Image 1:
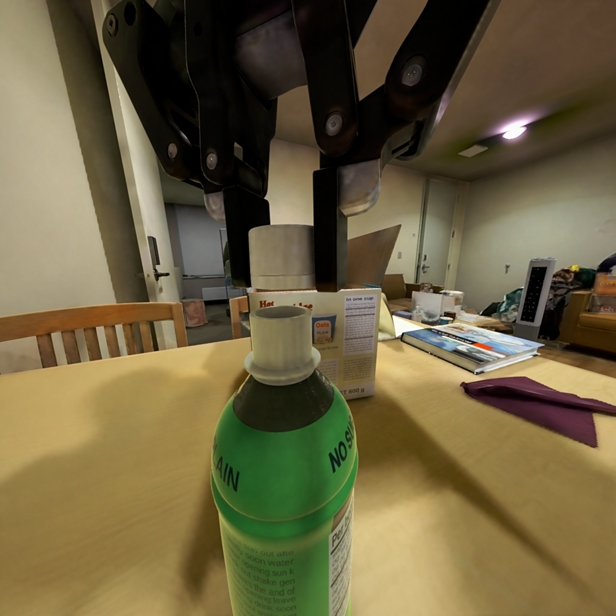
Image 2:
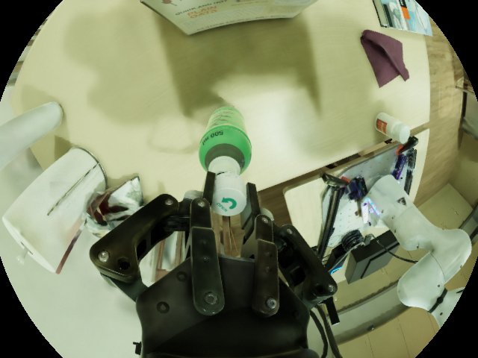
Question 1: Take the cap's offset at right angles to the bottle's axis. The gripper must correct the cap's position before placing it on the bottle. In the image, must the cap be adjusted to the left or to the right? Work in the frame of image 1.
To the left
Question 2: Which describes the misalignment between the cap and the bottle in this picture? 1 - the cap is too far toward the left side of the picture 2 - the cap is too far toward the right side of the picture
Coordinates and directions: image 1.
2
